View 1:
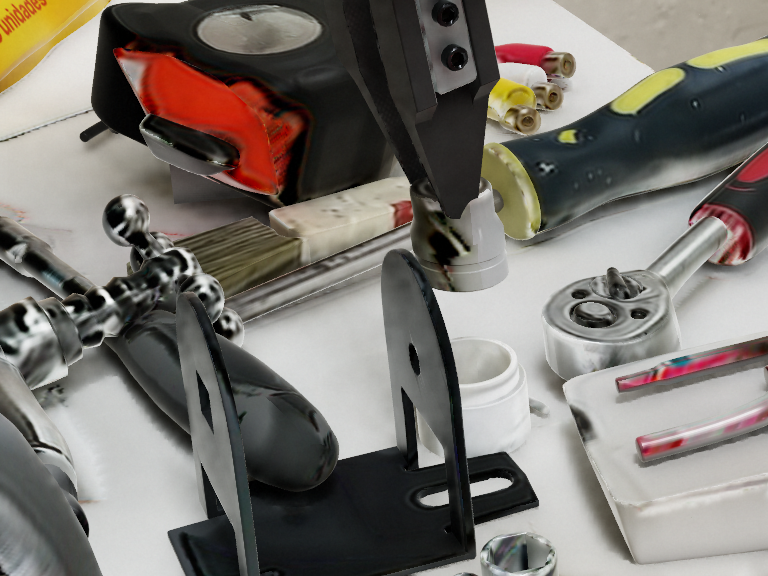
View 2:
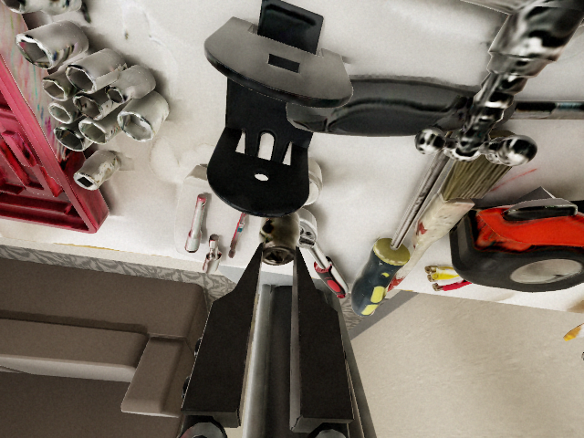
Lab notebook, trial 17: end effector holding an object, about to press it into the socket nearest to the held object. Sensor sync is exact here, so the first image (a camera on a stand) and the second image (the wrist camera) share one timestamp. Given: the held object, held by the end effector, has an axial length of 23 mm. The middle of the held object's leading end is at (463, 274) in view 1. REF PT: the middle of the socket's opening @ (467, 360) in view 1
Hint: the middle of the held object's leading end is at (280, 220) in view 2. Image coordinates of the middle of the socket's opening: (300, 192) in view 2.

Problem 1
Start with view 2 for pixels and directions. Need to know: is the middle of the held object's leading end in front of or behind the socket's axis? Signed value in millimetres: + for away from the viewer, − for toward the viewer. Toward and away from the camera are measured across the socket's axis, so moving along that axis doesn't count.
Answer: -6.0
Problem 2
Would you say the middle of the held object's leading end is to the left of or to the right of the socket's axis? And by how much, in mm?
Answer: 10.6 mm left
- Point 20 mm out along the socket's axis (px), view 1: (462, 285)
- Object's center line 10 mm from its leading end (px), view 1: (459, 235)
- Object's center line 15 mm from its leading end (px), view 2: (278, 244)
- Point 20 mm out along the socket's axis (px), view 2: (300, 216)
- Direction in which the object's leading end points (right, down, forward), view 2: [0.02, -0.74, 0.67]
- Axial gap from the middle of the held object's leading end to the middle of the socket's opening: 29.1 mm
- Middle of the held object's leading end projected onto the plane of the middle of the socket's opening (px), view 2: (283, 183)
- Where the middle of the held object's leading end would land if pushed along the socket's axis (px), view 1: (470, 386)
